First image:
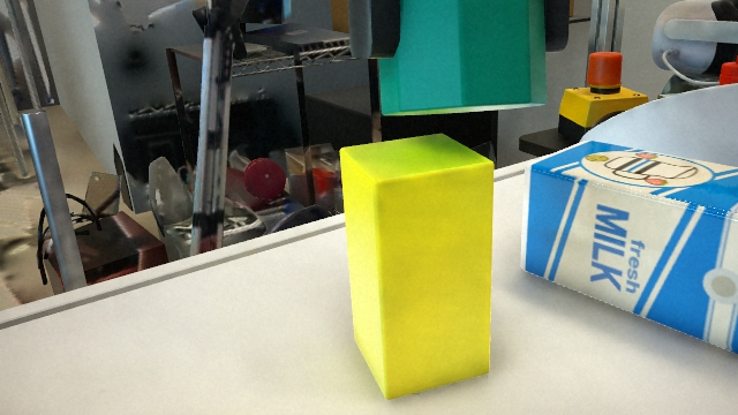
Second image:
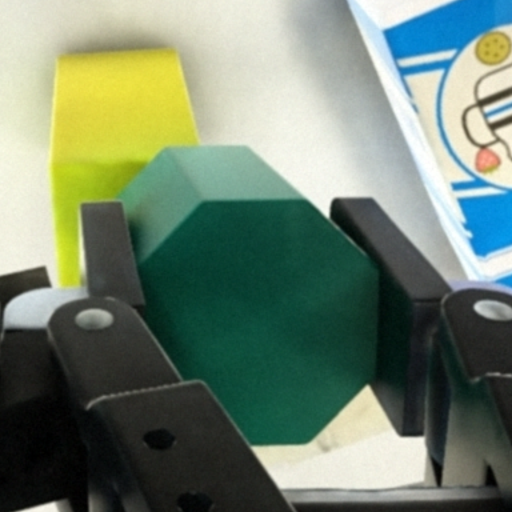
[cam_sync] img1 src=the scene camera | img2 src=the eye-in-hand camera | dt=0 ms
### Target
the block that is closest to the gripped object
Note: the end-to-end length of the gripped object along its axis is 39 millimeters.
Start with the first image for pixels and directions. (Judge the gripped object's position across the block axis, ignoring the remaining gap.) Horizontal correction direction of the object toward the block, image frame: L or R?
L
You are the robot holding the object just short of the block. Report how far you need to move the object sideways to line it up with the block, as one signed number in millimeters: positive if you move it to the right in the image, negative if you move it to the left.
-12.6 mm
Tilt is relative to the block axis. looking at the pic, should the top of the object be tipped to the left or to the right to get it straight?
right
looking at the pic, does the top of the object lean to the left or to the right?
left
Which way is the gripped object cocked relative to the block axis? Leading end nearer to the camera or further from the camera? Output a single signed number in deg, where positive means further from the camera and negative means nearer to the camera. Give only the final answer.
-15
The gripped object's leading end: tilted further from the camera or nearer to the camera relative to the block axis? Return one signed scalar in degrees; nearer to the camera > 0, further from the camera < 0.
15
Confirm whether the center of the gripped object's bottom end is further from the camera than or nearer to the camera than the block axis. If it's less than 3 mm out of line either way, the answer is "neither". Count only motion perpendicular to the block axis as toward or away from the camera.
Further
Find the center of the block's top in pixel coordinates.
(412, 153)
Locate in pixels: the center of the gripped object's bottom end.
(463, 110)
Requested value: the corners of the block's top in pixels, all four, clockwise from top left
(337, 147), (443, 131), (496, 161), (372, 181)
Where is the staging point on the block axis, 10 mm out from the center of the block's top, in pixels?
(410, 113)
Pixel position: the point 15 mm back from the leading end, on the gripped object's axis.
(460, 48)
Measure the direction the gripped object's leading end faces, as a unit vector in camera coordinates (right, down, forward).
[0.06, 0.99, 0.12]
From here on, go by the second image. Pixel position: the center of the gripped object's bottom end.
(207, 244)
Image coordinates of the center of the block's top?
(129, 228)
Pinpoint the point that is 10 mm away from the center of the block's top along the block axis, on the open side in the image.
(131, 256)
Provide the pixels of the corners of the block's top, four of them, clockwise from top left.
(47, 165), (205, 157), (207, 288), (58, 294)
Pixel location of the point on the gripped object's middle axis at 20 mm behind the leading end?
(229, 281)
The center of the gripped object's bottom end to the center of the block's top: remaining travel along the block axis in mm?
8.8 mm
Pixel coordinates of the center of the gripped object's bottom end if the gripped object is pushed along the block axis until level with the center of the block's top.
(202, 220)
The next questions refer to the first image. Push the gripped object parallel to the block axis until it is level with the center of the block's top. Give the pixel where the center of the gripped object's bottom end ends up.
(462, 144)
